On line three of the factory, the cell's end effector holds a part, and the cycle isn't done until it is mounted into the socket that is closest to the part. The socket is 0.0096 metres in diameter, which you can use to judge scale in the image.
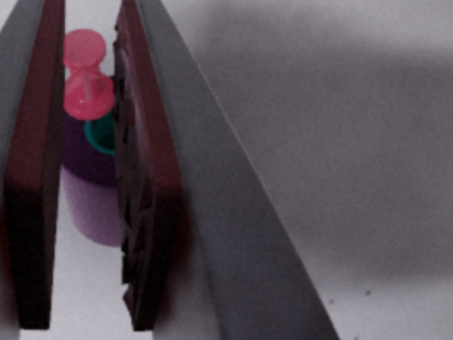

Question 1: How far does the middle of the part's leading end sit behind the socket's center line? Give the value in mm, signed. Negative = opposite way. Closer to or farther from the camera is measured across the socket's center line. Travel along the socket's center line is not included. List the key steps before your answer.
Leading end at [93, 130], socket at [115, 127]
Gap along the axis ≈ 1.3 mm
Pushed straight in, it lands at [93, 133]
Its miss has a component of 4.9 px toward the viewer
Scale that way ≈ 4.68 px/mm
Offset = 4.9 / 4.68 = 1.0 mm
=> -1.0
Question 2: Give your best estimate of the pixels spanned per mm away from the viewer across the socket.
4.7
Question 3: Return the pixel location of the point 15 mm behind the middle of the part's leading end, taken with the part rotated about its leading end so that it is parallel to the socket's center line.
[88, 81]
